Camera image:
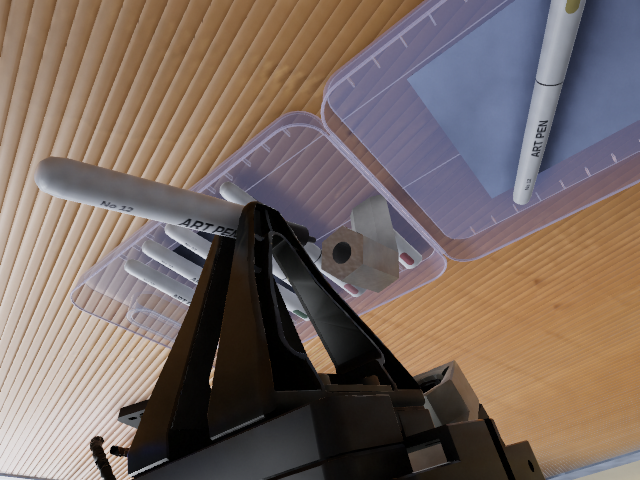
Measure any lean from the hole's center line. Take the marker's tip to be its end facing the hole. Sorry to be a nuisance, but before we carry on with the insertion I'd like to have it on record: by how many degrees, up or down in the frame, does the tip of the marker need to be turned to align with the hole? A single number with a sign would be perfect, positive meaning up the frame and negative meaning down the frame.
-6°
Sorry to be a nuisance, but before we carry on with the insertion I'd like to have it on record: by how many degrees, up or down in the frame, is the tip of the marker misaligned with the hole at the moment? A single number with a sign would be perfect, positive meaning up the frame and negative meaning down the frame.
+6°
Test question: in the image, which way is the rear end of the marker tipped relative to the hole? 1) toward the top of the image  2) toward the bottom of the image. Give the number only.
2
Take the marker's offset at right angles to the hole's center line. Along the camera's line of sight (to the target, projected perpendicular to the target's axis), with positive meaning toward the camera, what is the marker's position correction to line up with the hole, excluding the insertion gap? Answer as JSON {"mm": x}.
{"mm": -4.2}
